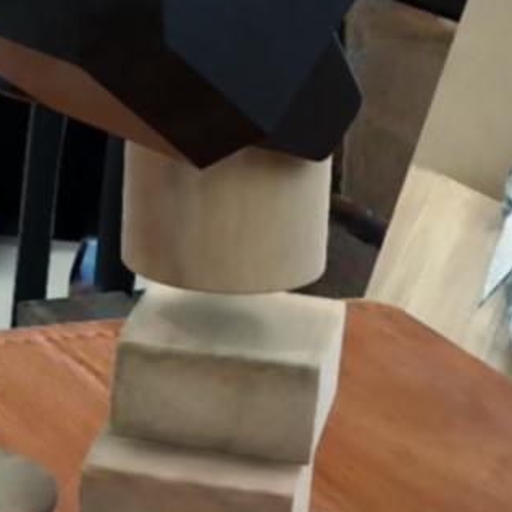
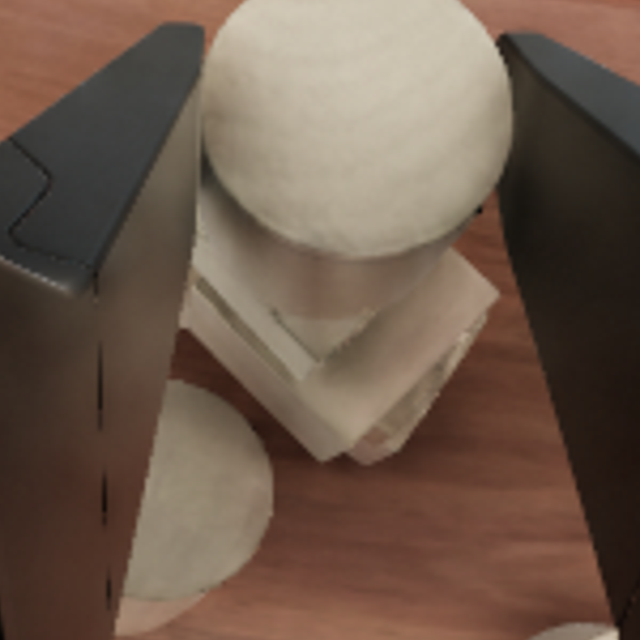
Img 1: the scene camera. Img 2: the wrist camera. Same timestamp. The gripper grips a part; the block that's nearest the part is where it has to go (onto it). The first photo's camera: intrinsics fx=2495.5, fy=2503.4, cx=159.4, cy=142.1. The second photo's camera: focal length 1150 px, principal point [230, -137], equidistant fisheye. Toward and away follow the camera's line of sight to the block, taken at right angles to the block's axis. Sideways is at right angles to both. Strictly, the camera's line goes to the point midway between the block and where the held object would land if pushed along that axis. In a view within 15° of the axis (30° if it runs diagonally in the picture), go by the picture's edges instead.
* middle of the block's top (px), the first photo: [234, 317]
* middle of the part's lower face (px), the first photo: [222, 263]
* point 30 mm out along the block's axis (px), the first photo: [254, 115]
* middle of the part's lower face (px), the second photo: [326, 197]
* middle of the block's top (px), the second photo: [322, 198]
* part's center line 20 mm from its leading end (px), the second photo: [347, 138]
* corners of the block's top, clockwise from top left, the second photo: [150, 185], [324, 45], [488, 206], [318, 365]
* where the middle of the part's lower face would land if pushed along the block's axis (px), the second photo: [316, 218]
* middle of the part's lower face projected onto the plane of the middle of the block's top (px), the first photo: [217, 318]
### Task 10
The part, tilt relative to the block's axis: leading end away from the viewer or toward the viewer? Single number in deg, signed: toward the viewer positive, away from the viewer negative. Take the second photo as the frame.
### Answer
-2
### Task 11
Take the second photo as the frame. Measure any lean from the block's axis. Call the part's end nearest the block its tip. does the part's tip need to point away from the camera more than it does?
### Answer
no
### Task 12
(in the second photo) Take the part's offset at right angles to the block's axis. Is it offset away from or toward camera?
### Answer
Toward
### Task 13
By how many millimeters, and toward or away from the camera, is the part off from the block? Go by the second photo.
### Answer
2.6 mm toward the camera.
